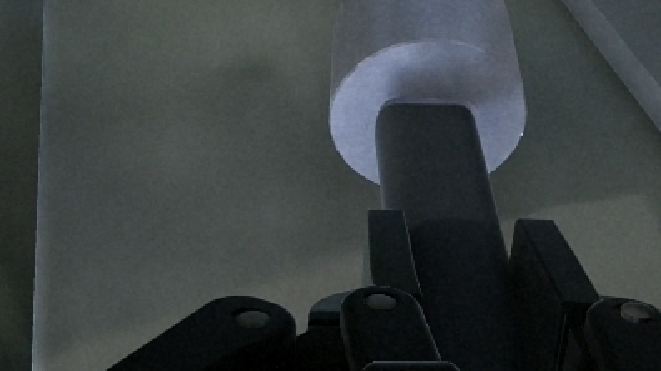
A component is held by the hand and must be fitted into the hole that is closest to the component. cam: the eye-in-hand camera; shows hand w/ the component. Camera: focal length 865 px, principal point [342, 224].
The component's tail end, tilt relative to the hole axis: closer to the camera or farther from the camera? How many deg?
1 deg closer

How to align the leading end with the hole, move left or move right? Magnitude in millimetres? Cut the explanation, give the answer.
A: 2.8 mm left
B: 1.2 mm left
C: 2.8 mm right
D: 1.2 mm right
D

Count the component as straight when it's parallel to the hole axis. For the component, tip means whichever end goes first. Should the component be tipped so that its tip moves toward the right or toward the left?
Its tip should move toward the right.

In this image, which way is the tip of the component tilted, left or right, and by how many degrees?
Left, 4 degrees

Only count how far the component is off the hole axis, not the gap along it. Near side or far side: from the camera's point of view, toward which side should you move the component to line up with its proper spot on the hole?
Far side

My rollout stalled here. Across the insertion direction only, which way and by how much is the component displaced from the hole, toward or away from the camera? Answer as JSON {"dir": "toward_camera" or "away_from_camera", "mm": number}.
{"dir": "toward_camera", "mm": 10.6}

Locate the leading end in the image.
[422, 117]

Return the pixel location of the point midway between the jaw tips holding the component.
[456, 262]

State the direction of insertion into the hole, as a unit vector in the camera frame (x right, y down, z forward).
[0.02, -0.72, 0.69]

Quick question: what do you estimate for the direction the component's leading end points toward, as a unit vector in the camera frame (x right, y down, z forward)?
[-0.04, -0.70, 0.71]

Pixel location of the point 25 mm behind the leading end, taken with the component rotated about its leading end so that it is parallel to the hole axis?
[427, 188]

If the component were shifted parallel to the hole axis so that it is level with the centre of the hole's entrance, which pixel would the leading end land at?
[420, 91]
